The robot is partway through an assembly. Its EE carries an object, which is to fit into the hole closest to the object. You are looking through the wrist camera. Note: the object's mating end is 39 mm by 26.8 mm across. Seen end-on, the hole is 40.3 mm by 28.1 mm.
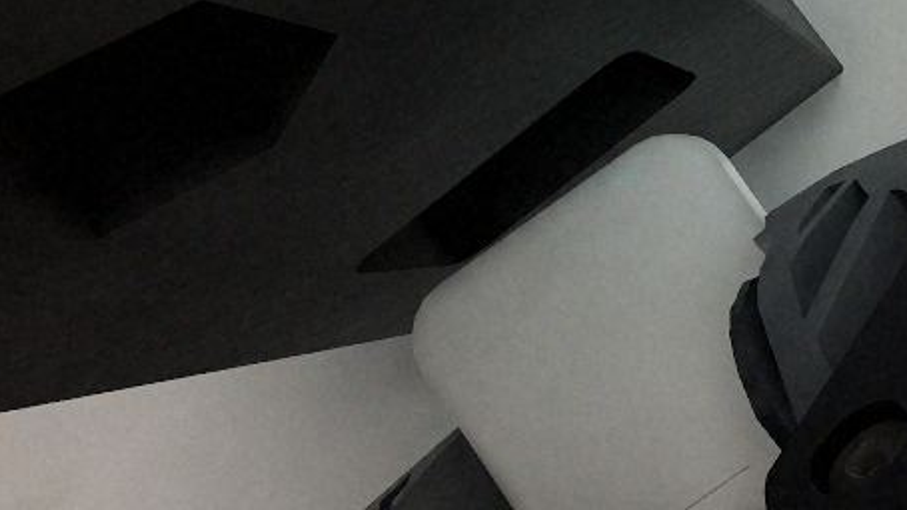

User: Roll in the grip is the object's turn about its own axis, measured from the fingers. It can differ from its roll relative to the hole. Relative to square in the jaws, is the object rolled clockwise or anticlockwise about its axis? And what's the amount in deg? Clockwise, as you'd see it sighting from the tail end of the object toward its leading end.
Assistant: clockwise, 7°
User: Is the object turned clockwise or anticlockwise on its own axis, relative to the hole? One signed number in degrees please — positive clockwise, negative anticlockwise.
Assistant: 8
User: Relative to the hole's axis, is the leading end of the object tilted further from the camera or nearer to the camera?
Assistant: nearer
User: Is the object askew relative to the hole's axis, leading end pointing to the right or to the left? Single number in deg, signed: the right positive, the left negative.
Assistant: -1
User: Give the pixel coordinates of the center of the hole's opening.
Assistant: (535, 168)
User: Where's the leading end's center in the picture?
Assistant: (553, 209)
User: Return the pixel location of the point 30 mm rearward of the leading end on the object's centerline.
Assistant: (703, 428)
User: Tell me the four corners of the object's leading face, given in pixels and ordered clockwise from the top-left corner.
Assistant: (399, 310), (663, 122), (681, 125), (462, 280)
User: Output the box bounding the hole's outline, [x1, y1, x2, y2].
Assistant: [343, 46, 702, 275]
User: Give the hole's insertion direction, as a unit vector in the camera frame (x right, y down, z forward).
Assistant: [-0.56, -0.79, 0.27]
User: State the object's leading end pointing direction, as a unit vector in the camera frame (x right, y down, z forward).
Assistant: [-0.57, -0.81, 0.09]
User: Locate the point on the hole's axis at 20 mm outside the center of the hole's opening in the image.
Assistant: (630, 312)
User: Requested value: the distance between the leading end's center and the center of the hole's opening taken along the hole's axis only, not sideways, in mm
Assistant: 5 mm
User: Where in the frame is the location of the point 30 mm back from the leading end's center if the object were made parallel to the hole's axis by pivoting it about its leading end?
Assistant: (700, 434)
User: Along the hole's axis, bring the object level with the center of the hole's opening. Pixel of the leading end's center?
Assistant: (529, 173)
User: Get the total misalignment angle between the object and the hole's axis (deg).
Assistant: 10°
